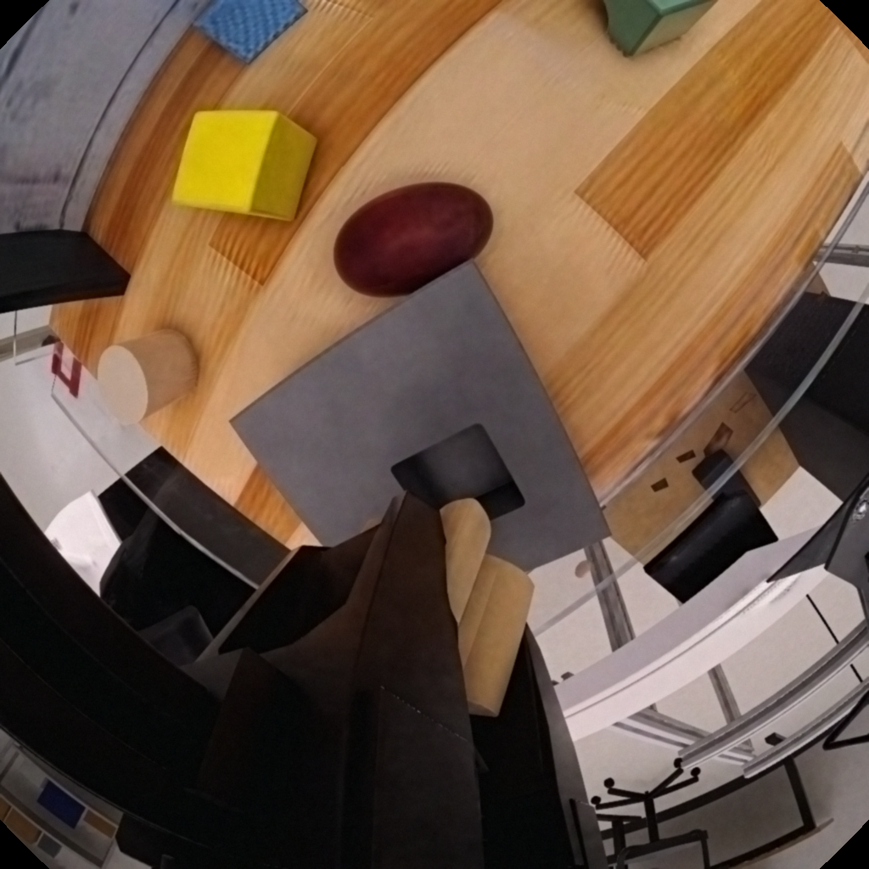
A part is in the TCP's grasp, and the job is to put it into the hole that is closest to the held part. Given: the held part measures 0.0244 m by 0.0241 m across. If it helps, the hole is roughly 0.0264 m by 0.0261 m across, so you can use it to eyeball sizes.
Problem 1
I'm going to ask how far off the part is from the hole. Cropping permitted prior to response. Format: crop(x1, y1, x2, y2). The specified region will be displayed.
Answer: crop(180, 290, 600, 710)
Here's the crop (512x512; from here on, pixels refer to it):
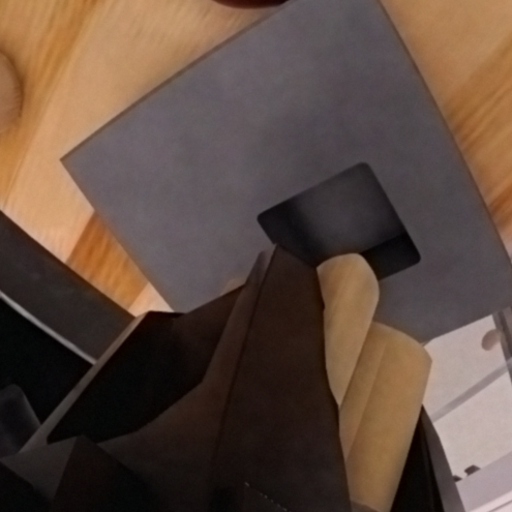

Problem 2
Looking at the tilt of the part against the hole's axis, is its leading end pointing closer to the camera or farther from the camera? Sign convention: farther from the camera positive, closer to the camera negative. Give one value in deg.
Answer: -14

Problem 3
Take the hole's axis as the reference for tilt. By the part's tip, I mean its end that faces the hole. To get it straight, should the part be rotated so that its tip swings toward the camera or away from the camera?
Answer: Away from the camera

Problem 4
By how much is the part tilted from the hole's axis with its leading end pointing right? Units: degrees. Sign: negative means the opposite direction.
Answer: 13

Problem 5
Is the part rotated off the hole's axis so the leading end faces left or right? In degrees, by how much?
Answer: right, 13 degrees

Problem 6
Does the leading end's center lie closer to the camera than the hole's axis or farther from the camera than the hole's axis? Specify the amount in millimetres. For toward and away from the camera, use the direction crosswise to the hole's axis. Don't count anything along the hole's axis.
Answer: closer, 4.0 mm

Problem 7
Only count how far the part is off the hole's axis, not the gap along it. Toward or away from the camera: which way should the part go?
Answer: Away from the camera
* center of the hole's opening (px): [339, 239]
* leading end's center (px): [330, 322]
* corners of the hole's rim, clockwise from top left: [253, 216], [365, 159], [423, 260], [317, 306]
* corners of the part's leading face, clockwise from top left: [225, 278], [360, 249], [436, 363], [308, 372]
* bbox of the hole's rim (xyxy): [253, 159, 423, 306]
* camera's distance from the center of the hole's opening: 10.1 cm
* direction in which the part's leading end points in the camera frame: [0.34, -0.56, 0.75]
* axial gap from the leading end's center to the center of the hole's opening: 31.6 mm
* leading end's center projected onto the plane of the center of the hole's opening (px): [342, 222]
